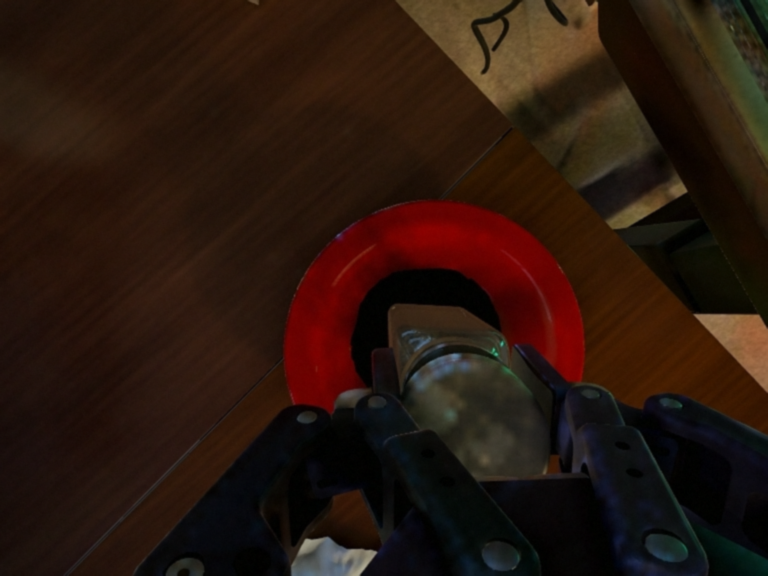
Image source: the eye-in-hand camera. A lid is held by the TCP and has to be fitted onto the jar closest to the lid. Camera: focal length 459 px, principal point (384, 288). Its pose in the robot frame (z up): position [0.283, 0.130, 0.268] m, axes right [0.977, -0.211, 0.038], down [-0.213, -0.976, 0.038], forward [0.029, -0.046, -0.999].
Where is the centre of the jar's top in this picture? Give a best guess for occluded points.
(463, 409)
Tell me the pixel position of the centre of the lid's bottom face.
(468, 428)
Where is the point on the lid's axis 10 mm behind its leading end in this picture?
(476, 438)
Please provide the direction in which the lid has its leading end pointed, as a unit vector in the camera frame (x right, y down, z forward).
[-0.03, 0.03, 1.00]
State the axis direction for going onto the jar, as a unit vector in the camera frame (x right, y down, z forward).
[-0.04, -0.04, 1.00]
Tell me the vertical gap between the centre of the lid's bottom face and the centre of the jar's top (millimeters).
8.6 mm
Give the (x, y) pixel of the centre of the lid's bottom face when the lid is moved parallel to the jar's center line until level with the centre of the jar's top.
(462, 419)
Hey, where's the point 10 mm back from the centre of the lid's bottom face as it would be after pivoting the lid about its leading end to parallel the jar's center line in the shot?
(476, 440)
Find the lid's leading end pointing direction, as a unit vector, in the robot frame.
[-0.01, -0.07, -1.00]
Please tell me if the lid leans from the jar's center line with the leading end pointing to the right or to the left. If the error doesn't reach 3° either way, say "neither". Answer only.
neither
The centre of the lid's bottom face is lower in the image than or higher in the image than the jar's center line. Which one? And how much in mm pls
Lower, 3.5 mm
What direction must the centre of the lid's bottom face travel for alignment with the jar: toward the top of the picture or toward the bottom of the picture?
Up
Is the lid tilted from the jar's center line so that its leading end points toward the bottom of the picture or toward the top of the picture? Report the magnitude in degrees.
Down, 4°
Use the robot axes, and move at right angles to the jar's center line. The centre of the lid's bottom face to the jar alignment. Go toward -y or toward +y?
+y
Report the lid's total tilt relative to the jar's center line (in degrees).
4°
